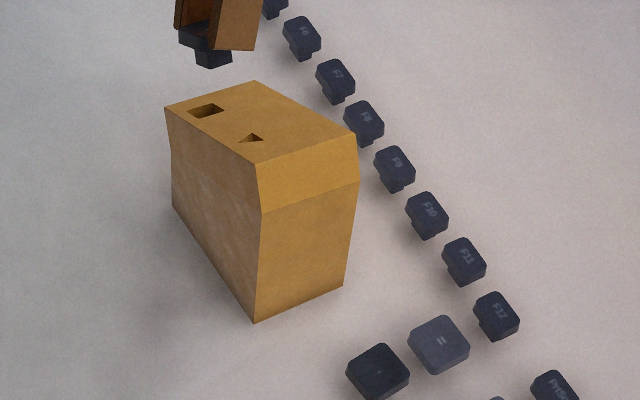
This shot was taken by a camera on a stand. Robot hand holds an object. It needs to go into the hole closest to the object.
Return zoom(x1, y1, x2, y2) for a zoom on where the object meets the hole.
zoom(120, 30, 250, 160)
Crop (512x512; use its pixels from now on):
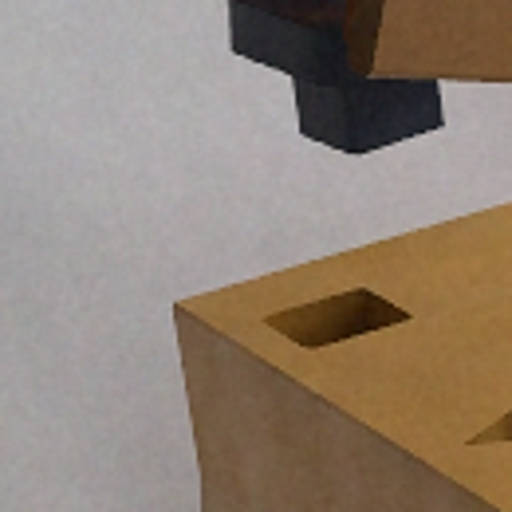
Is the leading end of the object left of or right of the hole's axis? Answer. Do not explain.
right
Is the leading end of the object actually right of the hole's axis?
yes
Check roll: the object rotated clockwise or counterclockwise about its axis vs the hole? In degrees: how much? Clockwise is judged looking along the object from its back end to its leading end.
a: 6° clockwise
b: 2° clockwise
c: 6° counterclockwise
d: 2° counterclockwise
c
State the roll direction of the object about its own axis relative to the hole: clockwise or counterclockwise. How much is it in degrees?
6° counterclockwise
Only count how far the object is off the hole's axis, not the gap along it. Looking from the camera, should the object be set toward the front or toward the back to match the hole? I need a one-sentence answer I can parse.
It should be set toward the back.
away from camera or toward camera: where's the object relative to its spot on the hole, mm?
toward camera, 6 mm
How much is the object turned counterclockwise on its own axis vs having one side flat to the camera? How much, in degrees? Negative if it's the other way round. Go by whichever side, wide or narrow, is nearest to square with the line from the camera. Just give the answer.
30
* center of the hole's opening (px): [336, 318]
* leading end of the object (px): [372, 129]
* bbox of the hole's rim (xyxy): [256, 286, 416, 350]
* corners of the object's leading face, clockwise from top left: [296, 133], [388, 102], [448, 125], [355, 157]
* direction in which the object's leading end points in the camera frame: [0.10, 0.90, 0.42]
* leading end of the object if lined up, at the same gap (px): [304, 113]
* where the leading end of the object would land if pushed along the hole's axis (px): [402, 336]
